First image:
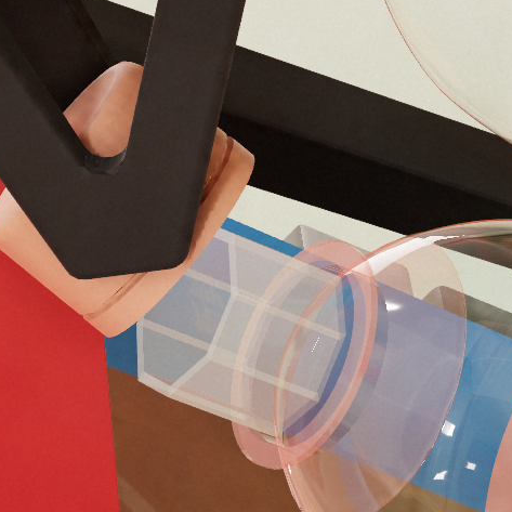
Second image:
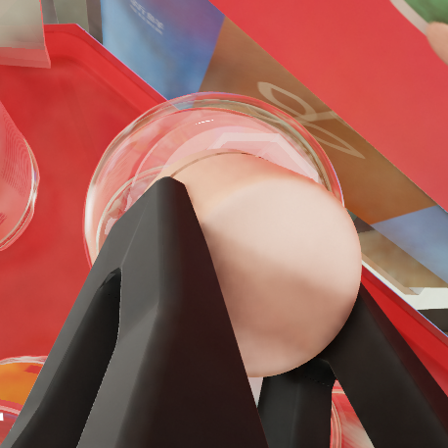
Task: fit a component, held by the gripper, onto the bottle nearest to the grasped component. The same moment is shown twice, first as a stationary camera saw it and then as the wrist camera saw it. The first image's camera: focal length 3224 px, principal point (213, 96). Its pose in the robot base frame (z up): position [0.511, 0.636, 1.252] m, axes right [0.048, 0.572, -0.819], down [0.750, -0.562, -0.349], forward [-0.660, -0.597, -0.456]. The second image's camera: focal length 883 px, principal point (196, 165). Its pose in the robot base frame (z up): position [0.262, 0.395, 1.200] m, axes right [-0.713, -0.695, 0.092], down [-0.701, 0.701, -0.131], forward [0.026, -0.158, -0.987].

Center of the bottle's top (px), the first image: (185, 308)
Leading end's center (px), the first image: (178, 244)
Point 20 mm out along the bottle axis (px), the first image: (56, 258)
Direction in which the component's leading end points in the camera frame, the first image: [0.76, 0.63, 0.17]
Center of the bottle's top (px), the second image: (251, 199)
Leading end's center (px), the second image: (217, 242)
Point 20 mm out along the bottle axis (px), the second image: (273, 186)
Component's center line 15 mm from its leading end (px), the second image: (257, 268)
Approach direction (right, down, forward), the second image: [-0.09, 0.13, 0.99]
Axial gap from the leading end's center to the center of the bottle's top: 8.0 mm
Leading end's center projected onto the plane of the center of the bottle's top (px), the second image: (211, 244)
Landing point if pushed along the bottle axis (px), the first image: (230, 265)
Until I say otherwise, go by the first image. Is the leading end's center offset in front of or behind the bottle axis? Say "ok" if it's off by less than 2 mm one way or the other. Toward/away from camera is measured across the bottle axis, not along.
In front
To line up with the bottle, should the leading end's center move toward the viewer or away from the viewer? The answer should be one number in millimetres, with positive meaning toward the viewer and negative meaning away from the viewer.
-7.0
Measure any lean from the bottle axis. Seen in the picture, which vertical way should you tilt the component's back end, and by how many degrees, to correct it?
Down, 17°
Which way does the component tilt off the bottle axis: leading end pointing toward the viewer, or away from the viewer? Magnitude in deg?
16° toward
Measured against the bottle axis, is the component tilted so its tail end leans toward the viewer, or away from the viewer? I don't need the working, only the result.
Away
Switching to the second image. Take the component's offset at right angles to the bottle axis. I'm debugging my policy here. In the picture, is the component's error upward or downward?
Downward
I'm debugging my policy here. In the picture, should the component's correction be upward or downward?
Upward
